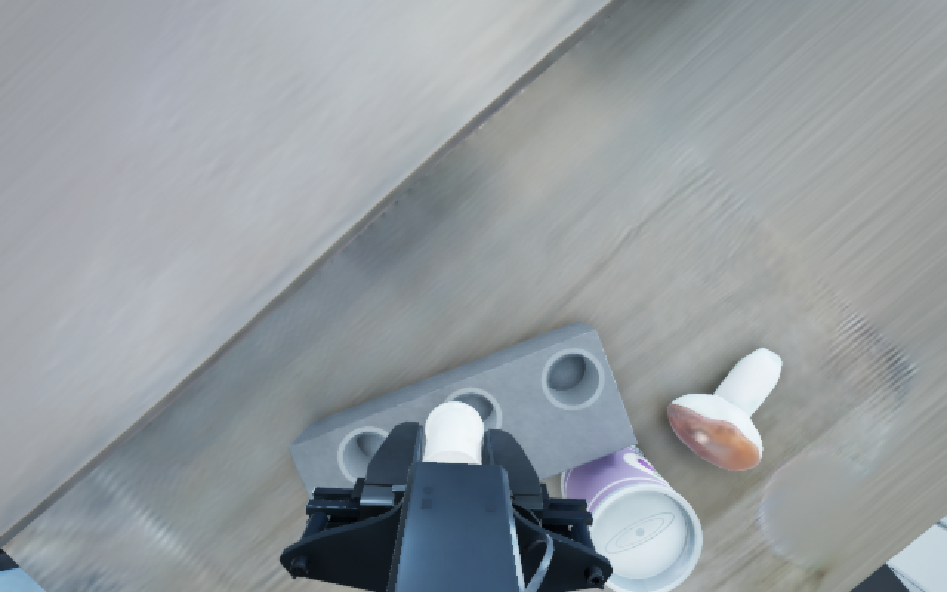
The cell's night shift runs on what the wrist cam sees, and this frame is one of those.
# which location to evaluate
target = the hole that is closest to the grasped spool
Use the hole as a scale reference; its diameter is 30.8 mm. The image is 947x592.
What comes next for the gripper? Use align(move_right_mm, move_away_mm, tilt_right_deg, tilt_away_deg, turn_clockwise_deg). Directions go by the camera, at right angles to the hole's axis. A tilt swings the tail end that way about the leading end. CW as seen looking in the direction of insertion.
align(8.6, 5.7, 0, -4, 0)

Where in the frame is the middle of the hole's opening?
x=470, y=418

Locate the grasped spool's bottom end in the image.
x=454, y=428

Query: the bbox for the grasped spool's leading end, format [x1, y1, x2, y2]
[425, 401, 483, 455]

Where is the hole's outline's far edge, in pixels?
x=469, y=444

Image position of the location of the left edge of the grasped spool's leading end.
x=425, y=427

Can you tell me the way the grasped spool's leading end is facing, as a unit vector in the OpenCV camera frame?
[-0.01, -0.15, 0.99]

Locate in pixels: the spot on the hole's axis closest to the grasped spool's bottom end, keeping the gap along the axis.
x=470, y=440

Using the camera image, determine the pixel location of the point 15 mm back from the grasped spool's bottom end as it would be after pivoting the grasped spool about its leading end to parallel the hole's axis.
x=453, y=441

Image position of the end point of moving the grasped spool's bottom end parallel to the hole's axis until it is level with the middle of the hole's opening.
x=456, y=408
